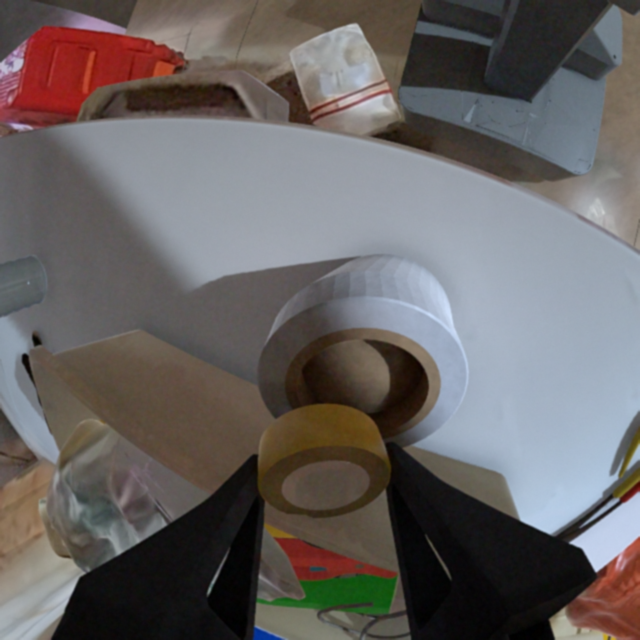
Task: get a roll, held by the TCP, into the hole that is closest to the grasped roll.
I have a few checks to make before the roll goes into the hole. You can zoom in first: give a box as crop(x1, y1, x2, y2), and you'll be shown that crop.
crop(130, 200, 500, 570)
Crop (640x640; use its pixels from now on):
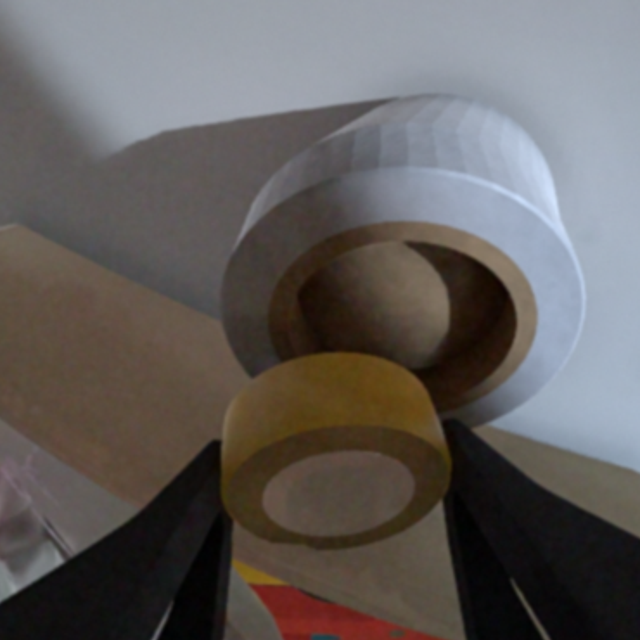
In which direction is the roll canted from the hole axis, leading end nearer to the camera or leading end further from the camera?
Further
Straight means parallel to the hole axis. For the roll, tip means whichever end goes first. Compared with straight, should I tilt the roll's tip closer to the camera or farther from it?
Closer to the camera.
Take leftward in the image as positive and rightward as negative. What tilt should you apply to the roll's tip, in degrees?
-12°
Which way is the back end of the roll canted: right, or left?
It's canted right.
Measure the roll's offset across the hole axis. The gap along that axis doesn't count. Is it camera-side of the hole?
No.
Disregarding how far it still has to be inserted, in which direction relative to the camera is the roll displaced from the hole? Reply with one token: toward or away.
away
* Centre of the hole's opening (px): (402, 335)
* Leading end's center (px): (328, 426)
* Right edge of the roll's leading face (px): (430, 417)
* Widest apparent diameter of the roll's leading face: 208 px
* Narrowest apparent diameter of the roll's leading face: 136 px
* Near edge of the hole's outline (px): (413, 241)
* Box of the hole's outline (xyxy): [288, 240, 516, 406]
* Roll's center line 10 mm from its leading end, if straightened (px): (323, 466)
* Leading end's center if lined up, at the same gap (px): (402, 366)
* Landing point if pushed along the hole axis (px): (332, 396)
